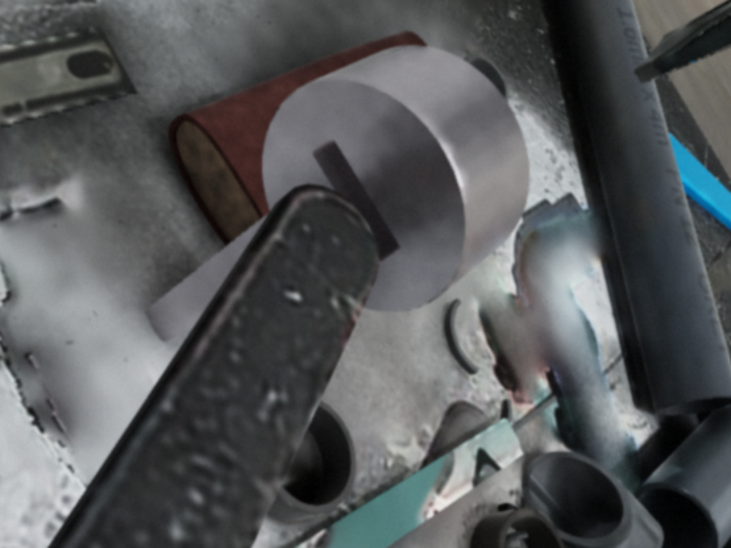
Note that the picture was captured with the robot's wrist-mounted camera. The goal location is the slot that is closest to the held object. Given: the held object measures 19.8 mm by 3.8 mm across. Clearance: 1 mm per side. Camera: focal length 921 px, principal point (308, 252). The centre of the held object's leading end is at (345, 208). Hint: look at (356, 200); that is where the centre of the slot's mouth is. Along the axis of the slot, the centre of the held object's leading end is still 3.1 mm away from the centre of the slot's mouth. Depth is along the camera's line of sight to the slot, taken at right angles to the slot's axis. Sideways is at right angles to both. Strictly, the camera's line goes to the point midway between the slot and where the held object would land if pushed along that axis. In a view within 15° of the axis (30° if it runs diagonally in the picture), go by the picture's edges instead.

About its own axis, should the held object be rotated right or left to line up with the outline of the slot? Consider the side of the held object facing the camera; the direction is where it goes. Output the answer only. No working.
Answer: right
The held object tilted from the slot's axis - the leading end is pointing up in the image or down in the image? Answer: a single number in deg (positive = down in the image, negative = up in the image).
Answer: -18
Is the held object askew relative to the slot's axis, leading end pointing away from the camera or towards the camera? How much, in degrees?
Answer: away, 7°
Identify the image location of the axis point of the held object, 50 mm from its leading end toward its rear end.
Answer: (220, 432)
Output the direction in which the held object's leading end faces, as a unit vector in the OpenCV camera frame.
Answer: [0.34, -0.59, 0.73]
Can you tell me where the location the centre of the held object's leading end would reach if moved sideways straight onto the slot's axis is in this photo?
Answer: (345, 207)
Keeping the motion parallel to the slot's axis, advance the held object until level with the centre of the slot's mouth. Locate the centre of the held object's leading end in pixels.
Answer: (356, 201)
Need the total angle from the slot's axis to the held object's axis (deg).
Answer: 19°
